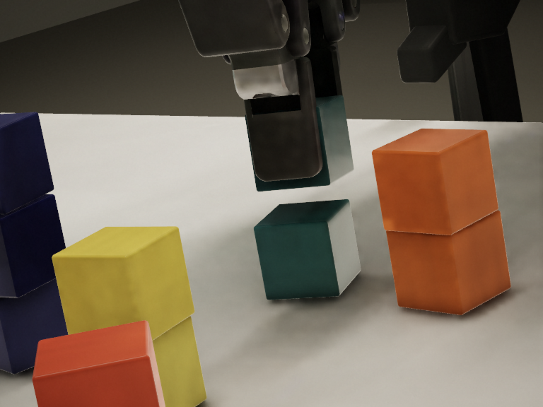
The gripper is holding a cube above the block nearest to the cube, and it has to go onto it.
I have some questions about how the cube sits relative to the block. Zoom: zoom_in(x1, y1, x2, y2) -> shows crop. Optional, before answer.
zoom_in(210, 80, 390, 260)
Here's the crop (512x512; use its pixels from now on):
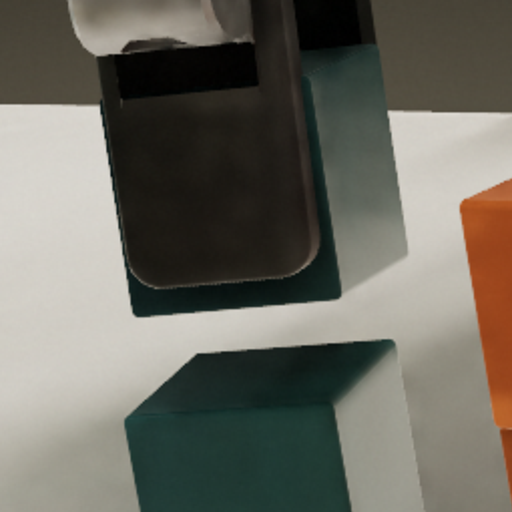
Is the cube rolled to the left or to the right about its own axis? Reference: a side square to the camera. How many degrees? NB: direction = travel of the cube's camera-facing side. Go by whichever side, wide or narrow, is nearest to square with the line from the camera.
21.3 degrees left
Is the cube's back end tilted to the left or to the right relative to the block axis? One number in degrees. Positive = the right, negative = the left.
1.2
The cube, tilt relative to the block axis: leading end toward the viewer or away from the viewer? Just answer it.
toward
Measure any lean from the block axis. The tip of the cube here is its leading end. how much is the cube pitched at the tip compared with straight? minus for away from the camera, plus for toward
+5.1°
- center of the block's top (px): [260, 376]
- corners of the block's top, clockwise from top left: [119, 418], [193, 351], [398, 336], [331, 403]
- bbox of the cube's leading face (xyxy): [130, 258, 411, 320]
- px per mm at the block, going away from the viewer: 2.2
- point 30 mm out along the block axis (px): [216, 125]
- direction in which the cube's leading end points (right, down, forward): [0.15, 0.97, 0.16]
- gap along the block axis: 10 mm
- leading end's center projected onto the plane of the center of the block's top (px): [287, 370]
